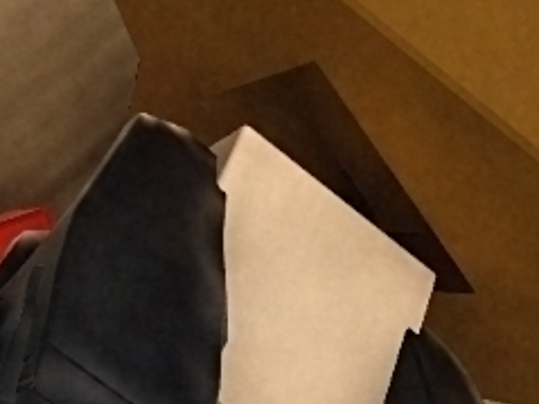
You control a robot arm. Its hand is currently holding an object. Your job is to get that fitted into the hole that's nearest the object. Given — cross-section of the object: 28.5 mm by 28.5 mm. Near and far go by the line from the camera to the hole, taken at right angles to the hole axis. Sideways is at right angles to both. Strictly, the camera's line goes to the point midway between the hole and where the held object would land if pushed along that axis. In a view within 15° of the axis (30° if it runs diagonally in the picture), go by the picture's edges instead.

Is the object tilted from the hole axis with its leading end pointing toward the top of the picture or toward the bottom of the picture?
up
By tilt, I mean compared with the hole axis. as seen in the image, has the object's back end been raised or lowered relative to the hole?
it's been lowered.
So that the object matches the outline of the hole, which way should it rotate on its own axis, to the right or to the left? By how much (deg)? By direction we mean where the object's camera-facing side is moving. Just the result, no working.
right, 2.9°
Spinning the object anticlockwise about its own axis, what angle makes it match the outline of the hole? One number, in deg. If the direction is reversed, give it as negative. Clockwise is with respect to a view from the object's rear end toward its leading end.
-2.9
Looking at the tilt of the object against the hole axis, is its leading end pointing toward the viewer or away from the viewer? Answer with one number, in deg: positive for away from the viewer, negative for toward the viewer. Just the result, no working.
15.1
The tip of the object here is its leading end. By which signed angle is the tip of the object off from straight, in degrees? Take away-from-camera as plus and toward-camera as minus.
+15.1°
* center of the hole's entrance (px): x=325, y=188
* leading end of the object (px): x=268, y=238
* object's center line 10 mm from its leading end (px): x=239, y=306
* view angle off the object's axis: 57.0°
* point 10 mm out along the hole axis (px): x=267, y=239
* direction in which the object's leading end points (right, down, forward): [0.38, -0.75, 0.54]
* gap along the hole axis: 9.8 mm
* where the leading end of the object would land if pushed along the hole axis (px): x=324, y=187
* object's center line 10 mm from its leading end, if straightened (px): x=207, y=291
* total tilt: 25.6°
